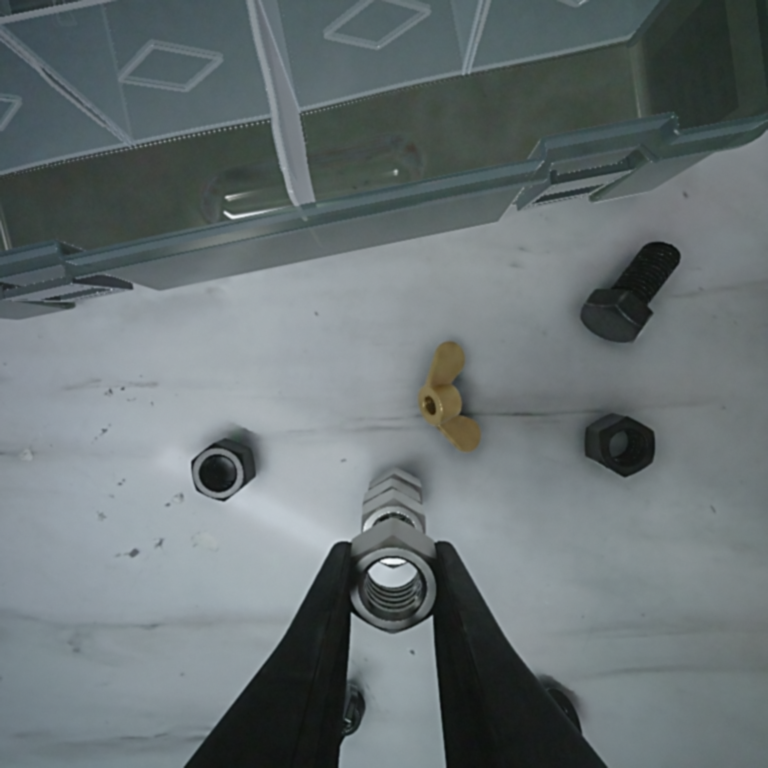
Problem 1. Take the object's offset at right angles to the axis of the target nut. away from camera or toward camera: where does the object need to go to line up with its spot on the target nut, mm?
away from camera, 7 mm
